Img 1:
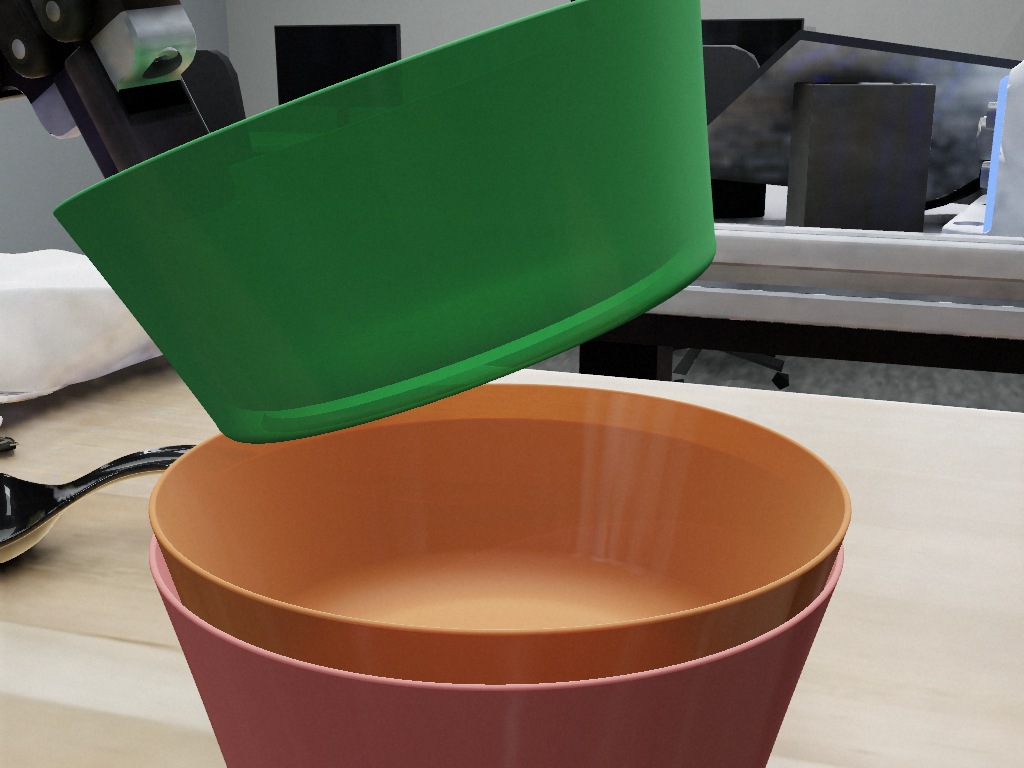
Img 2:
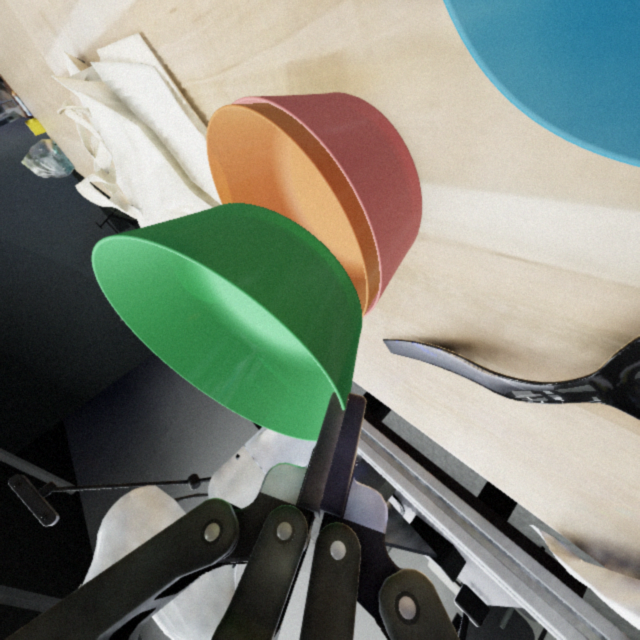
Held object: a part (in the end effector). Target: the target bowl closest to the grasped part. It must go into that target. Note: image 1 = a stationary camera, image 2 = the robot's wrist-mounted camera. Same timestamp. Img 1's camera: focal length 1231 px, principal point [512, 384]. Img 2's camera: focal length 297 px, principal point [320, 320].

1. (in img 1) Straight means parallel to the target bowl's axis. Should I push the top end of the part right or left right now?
Right
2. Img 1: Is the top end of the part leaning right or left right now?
Left
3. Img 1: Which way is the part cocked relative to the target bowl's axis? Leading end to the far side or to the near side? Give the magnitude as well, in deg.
near side, 4°
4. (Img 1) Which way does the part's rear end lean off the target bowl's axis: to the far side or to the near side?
far side
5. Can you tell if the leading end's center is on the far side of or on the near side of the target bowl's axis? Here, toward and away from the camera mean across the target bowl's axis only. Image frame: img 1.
far side
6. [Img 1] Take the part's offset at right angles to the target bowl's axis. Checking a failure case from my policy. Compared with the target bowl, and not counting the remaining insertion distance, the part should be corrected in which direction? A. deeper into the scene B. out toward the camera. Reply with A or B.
B
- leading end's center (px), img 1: [470, 342]
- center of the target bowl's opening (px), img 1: [500, 478]
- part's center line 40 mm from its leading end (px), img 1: [394, 138]
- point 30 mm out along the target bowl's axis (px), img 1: [501, 312]
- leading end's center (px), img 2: [276, 292]
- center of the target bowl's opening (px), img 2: [281, 238]
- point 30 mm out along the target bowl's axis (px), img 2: [235, 269]
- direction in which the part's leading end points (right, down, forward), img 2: [0.45, -0.68, 0.58]
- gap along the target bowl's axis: 1.98 cm
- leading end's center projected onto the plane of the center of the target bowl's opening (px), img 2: [304, 270]
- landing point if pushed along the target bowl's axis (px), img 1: [471, 442]
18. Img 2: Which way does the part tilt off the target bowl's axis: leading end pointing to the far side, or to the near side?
far side
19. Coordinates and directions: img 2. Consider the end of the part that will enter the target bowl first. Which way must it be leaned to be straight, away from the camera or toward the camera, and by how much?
Toward the camera, 18°
